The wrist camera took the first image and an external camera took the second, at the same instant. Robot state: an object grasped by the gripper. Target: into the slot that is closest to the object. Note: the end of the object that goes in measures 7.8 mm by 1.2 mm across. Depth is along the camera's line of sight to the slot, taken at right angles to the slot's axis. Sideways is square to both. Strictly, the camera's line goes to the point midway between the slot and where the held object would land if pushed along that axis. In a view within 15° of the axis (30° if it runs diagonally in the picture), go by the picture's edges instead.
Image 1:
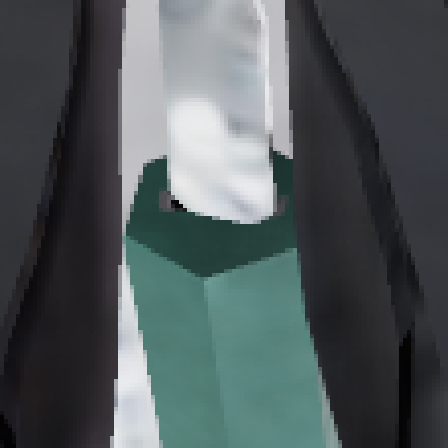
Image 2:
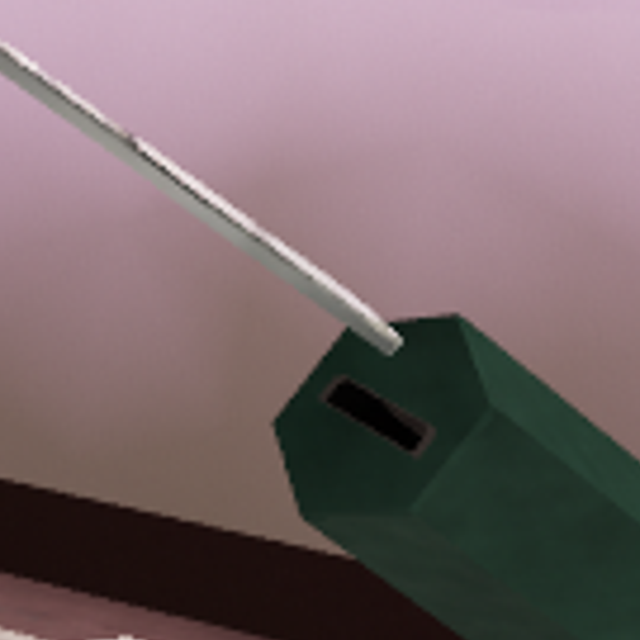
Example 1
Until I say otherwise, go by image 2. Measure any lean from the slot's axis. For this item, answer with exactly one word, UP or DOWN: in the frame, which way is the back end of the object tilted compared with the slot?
DOWN

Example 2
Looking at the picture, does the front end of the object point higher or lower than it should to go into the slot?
higher

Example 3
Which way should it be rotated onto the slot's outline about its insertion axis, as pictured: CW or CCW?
CCW

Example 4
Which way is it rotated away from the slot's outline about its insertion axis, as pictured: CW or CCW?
CW

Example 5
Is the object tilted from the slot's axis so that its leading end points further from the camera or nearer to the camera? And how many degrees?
Nearer, 3°

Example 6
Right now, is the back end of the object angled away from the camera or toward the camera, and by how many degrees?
Away from the camera, 3 degrees
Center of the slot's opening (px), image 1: (222, 203)
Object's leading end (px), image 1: (222, 215)
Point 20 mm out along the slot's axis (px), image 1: (194, 3)
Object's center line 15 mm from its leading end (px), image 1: (213, 61)
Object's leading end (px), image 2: (378, 330)
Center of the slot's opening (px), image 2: (376, 414)
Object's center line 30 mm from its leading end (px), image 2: (43, 87)
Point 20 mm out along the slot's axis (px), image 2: (175, 257)
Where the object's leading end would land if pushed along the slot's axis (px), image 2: (408, 354)
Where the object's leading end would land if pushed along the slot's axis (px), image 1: (226, 244)
